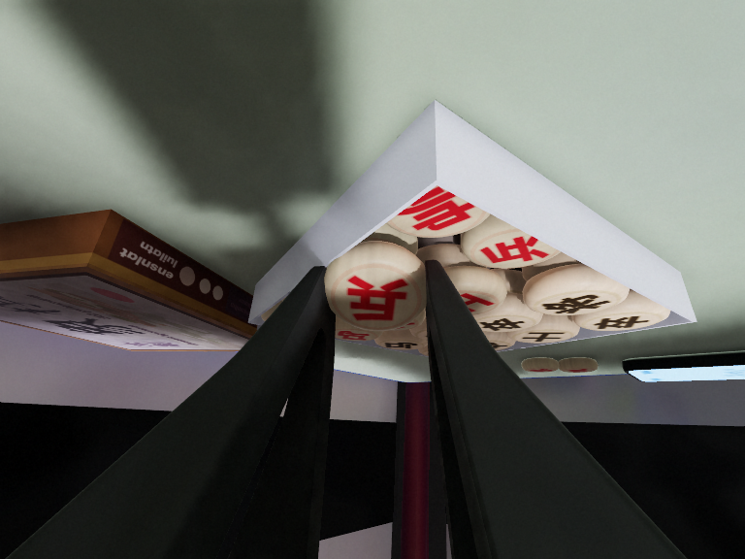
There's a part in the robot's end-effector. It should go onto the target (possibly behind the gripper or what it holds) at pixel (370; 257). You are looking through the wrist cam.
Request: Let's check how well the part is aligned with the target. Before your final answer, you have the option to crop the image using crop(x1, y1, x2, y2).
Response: crop(280, 170, 460, 350)
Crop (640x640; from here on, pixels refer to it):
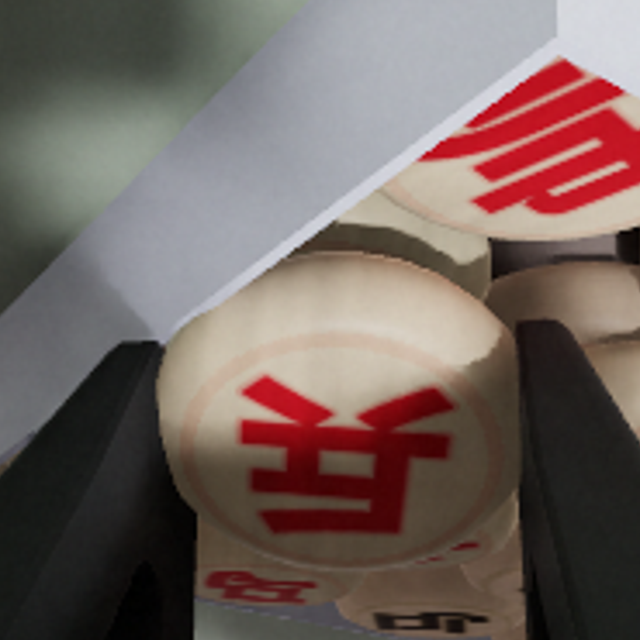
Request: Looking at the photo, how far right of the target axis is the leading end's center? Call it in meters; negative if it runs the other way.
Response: 0.0023
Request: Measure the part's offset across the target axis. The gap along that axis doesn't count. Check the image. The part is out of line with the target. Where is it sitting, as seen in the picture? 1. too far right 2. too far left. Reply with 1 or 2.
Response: 1
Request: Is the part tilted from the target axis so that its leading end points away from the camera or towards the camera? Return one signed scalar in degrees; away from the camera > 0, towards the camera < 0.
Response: 27
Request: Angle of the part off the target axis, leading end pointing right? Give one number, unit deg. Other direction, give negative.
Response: 1
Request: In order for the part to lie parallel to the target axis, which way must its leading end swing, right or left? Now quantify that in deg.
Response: 1 degree left
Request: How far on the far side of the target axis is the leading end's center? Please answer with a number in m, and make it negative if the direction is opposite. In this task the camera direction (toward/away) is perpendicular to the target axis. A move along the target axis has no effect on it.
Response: -0.0045
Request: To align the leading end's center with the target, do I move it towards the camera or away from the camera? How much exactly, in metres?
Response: 0.0045 m away
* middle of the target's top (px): (320, 312)
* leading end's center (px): (346, 385)
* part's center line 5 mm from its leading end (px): (342, 431)
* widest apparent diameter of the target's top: 316 px
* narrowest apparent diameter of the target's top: 141 px
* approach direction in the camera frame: [0.05, -0.92, 0.39]
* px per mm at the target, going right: 12.7
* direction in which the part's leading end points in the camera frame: [0.06, -0.65, 0.76]
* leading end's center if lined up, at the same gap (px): (314, 406)
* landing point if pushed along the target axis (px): (351, 287)
